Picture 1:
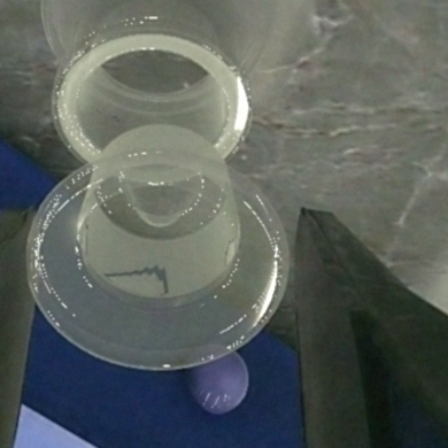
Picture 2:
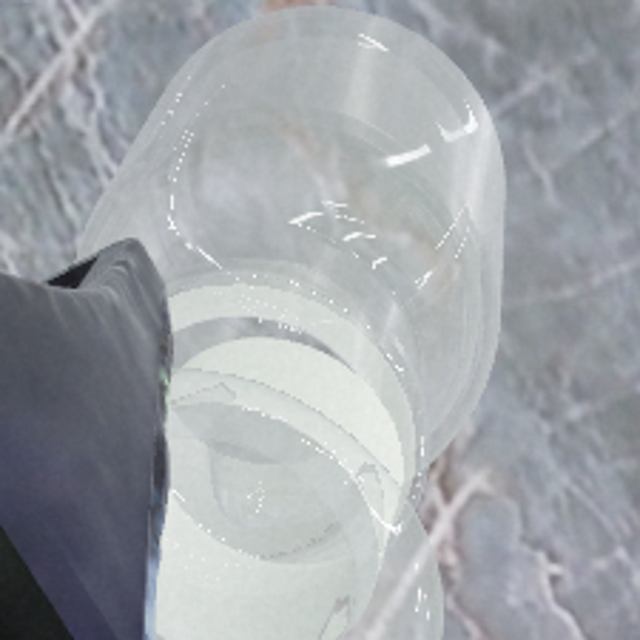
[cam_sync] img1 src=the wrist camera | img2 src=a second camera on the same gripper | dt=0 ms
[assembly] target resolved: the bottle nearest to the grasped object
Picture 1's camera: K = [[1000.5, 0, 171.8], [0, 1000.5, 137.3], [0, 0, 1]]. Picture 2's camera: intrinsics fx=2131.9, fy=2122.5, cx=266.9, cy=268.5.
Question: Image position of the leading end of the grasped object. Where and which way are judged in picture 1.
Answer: (160,184)
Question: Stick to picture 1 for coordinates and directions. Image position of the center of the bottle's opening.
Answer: (152,112)
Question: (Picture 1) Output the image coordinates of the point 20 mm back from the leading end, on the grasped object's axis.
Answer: (157,256)
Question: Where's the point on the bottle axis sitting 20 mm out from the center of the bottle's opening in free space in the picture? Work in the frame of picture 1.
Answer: (146,193)
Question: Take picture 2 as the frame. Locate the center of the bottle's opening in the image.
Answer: (243,443)
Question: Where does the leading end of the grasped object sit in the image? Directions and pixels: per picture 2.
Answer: (276,453)
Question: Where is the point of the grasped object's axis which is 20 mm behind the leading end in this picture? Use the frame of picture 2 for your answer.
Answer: (208,577)
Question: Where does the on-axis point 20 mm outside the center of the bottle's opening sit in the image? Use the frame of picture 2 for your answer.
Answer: (213,545)
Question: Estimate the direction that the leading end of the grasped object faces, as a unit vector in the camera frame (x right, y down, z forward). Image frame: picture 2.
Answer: [0.27, -0.41, 0.87]
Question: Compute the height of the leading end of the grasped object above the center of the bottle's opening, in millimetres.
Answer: 11 mm
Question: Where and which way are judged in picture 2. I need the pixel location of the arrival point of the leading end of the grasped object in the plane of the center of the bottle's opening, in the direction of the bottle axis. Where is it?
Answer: (290,401)
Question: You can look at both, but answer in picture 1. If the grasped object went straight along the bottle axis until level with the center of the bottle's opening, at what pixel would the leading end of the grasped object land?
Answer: (163,140)
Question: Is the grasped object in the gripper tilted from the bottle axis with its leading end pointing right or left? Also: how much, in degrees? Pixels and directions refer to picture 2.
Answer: Right, 7.8 deg
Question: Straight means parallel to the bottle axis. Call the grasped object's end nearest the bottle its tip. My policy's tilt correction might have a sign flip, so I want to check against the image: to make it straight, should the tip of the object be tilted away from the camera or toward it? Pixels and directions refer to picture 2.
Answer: The tip should be tilted away from the camera.
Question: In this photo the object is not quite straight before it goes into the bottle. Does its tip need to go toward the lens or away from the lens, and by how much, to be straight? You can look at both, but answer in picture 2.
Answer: Away from the lens, 6.4°
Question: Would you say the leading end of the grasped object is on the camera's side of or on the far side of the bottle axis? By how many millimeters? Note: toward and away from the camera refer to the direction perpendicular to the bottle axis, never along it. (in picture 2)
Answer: Camera's side, 5 mm
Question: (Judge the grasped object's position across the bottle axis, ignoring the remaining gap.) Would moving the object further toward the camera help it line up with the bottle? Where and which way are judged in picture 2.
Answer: No
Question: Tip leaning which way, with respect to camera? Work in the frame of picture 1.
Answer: Away from the camera.
